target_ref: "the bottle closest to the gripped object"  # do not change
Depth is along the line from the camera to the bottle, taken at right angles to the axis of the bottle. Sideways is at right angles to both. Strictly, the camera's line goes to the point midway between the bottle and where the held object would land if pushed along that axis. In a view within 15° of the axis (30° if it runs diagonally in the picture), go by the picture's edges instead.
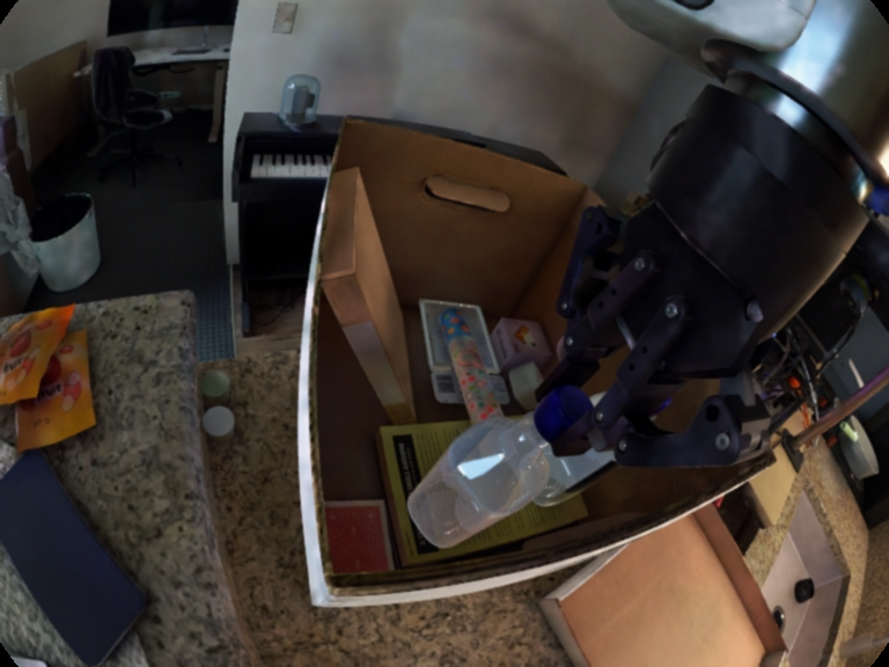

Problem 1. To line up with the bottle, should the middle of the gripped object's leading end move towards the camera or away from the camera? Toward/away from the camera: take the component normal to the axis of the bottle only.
towards
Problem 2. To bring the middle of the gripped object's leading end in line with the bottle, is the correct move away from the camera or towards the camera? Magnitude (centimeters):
towards, 0.5 cm
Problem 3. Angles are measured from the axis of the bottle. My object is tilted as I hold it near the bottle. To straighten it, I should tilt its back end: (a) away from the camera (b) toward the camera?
b
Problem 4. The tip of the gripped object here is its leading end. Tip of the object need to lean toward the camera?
No
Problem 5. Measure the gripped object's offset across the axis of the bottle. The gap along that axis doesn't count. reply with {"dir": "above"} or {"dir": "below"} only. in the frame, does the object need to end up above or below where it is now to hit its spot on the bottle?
{"dir": "above"}
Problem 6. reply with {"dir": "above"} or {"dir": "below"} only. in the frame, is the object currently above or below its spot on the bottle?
{"dir": "below"}
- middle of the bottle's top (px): (540,428)
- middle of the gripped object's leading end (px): (552,425)
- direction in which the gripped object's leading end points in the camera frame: [-0.44, 0.63, 0.64]
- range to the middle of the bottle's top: 21.3 cm
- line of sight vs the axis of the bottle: 43°
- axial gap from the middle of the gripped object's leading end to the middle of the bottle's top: 0.4 cm
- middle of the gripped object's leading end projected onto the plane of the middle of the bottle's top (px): (549,428)
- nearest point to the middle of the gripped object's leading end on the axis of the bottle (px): (543,424)
